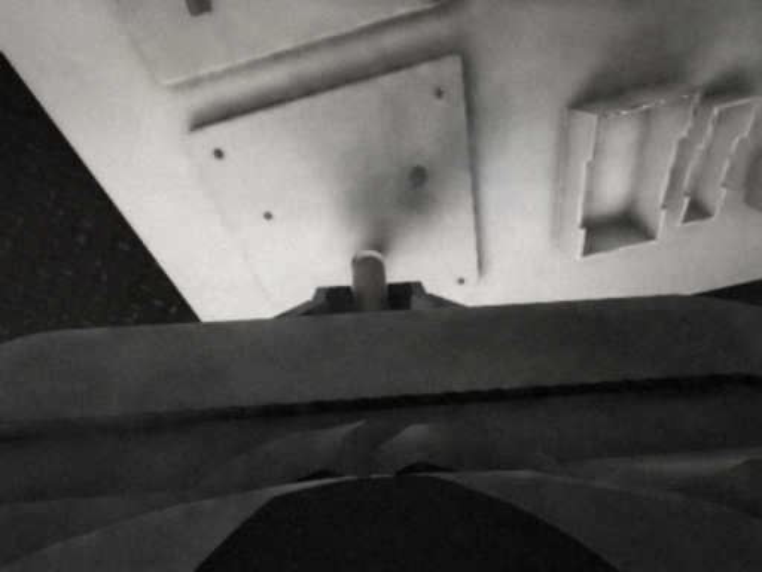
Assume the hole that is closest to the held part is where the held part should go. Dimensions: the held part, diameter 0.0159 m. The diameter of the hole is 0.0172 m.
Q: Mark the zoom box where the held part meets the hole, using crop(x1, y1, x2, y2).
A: crop(290, 210, 440, 360)
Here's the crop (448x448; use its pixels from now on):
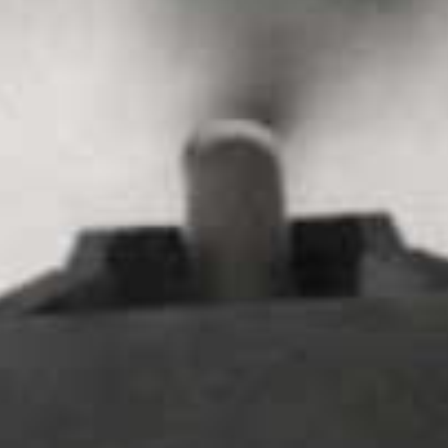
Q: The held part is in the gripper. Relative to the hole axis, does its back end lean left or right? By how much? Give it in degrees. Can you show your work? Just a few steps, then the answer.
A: Leading end at (233, 177)
30 mm back along its center line: (240, 297)
If it were straight, that would be at (242, 290)
The difference has a component of 2.9 px left
At about 7.18 px/mm, that's 2.9 / 7.18 = 0.4 mm
Its back end leans asin(0.4 / 30) = 1° that way, so its leading end points right
So: 1° left
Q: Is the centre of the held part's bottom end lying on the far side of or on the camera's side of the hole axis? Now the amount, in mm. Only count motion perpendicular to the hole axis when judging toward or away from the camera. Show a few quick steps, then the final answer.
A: Leading end at (233, 177), hole at (232, 164)
Gap along the axis ≈ 6.7 mm
Pushed straight in, it lands at (232, 156)
Its miss has a component of 7.9 px towards the camera
Scale that way ≈ 5.06 px/mm
Offset = 7.9 / 5.06 = 1.6 mm
So: 1.6 mm to the camera's side
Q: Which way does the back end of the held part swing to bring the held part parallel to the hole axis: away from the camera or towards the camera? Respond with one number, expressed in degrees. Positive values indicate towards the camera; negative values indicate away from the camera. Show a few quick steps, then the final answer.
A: If it were straight, the held part would be seen about 32° from end-on
It's seen about 34° from end-on
Its back end leans 34 - 32 = 2° away from the camera, so its leading end points towards the camera
So: 2
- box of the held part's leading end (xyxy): [185, 135, 282, 216]
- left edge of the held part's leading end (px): (185, 180)
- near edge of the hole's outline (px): (229, 119)
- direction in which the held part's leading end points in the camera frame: [-0.06, -0.60, 0.80]
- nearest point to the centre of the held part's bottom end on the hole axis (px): (234, 185)
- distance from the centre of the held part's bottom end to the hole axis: 1.6 mm
